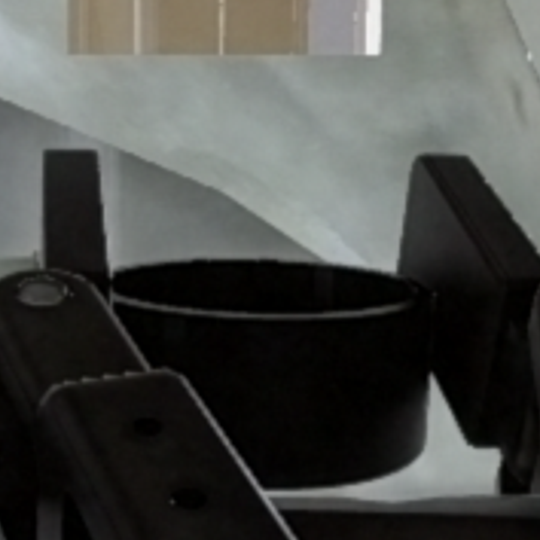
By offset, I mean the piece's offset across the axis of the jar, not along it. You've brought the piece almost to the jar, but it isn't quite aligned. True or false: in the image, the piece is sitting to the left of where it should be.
False
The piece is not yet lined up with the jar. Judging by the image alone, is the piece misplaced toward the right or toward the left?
Toward the right
